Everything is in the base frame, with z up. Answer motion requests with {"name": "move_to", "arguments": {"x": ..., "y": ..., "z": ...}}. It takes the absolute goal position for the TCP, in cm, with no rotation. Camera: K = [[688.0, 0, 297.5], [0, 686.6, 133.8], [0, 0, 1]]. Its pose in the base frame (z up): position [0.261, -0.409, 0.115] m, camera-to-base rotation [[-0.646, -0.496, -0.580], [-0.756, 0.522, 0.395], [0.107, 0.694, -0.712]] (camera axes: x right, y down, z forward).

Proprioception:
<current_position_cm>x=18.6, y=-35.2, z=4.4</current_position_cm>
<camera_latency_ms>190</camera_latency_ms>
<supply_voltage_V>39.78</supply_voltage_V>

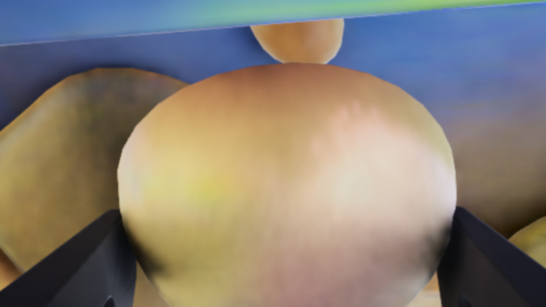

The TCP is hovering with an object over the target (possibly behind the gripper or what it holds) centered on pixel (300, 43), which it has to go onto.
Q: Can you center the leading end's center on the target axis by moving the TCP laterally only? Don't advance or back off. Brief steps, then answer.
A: Now at x=18.6, y=-35.2, z=4.4
Move by x=0.2, y=-0.9, z=0.0
x: 18.6 + 0.2 = 18.8
y: -35.2 - 0.9 = -36.1
z: 4.4 + 0.0 = 4.4
Answer: {"name": "move_to", "arguments": {"x": 18.8, "y": -36.1, "z": 4.4}}
